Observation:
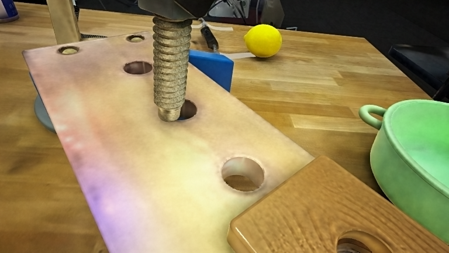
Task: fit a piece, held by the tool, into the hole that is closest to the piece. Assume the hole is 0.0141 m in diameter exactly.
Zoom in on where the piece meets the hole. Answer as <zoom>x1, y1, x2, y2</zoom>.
<zoom>80, 0, 270, 190</zoom>
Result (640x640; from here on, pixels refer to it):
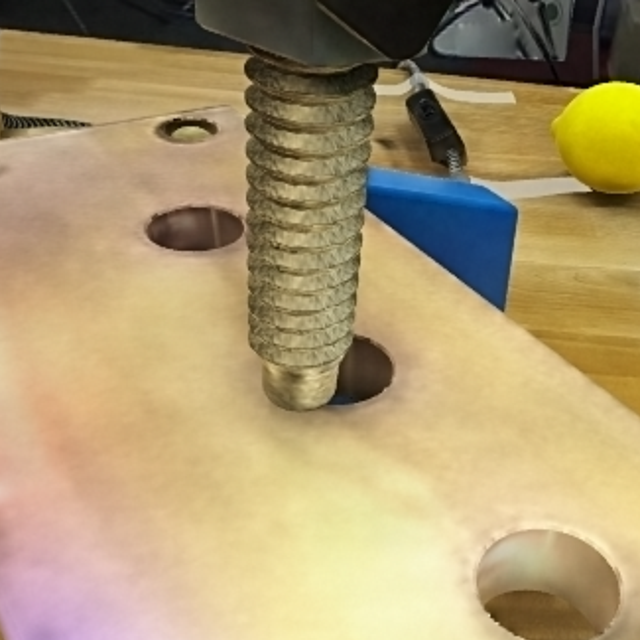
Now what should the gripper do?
Swing the piece's rear end 4.2° to the left and 3.4° away from the viewer, pivoting on its lower end. Shift the piece 4.5 mm to the right and 5.4 mm away from the viewer. Then slide it straight in.
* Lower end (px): [299, 390]
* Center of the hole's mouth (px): [336, 367]
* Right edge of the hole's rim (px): [393, 365]
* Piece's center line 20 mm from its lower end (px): [304, 243]
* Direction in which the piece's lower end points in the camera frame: [-0.18, 0.71, 0.68]
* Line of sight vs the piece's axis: 47.7°
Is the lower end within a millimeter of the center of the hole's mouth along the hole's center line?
Yes
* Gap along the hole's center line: 0.9 mm
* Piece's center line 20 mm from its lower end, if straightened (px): [289, 236]
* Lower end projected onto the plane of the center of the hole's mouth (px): [299, 396]
